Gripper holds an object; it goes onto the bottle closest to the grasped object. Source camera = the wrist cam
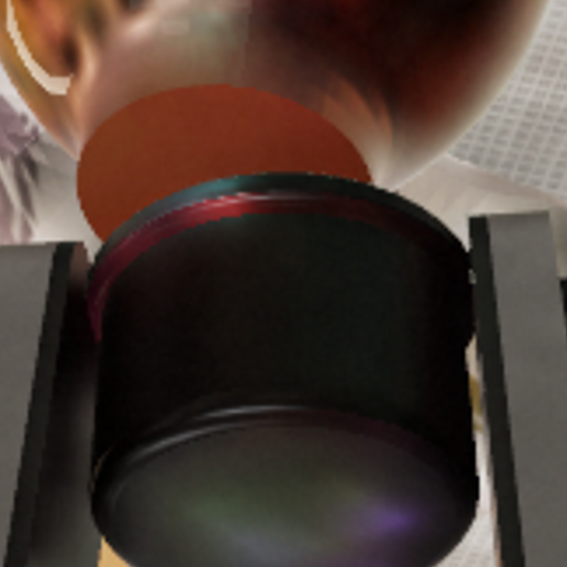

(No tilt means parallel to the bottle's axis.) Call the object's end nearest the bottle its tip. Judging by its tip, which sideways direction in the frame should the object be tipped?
Right
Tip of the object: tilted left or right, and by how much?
Left by 5°
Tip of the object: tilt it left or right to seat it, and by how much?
Right by 5°
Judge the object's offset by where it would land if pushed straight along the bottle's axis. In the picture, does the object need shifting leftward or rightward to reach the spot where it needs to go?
It needs shifting leftward.
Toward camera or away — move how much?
3.6 mm toward the camera.
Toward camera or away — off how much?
3.6 mm away from the camera.
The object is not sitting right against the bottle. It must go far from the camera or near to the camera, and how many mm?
Near to the camera, by 3.6 mm.
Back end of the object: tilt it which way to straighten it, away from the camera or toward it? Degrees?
Toward the camera, 4°
